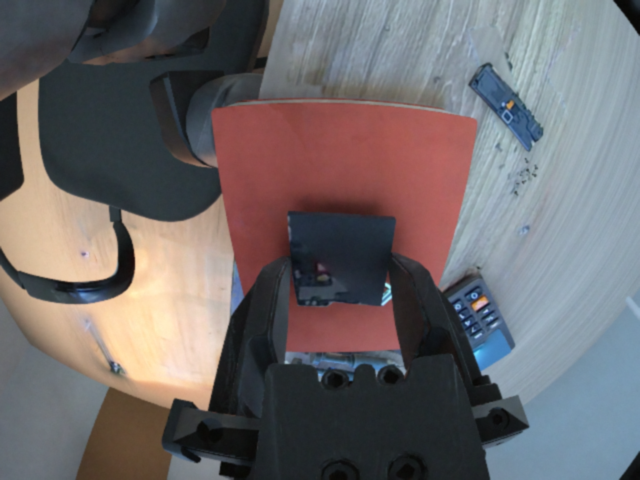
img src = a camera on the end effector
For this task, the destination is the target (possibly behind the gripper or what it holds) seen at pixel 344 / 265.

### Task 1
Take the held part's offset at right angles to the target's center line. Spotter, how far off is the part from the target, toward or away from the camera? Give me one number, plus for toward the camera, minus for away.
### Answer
+12 mm
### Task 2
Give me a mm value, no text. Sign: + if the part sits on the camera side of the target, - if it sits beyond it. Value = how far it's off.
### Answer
12
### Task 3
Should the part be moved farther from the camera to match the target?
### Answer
Yes
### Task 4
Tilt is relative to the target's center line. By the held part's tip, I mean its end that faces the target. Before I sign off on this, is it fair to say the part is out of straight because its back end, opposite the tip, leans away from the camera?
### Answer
Yes
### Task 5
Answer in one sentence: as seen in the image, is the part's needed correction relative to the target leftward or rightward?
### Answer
Its needed correction is rightward.
